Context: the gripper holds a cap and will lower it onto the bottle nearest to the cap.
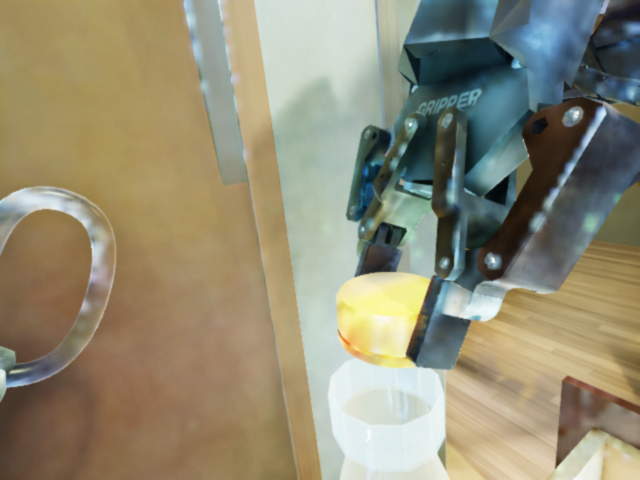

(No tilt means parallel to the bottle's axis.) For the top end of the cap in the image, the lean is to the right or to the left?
right

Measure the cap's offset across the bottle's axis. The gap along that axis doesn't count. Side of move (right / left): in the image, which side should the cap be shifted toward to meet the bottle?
Left

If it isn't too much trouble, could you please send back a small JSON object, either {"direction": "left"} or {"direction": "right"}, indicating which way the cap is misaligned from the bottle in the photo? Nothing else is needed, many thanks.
{"direction": "right"}

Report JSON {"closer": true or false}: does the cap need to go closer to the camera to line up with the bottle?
{"closer": true}
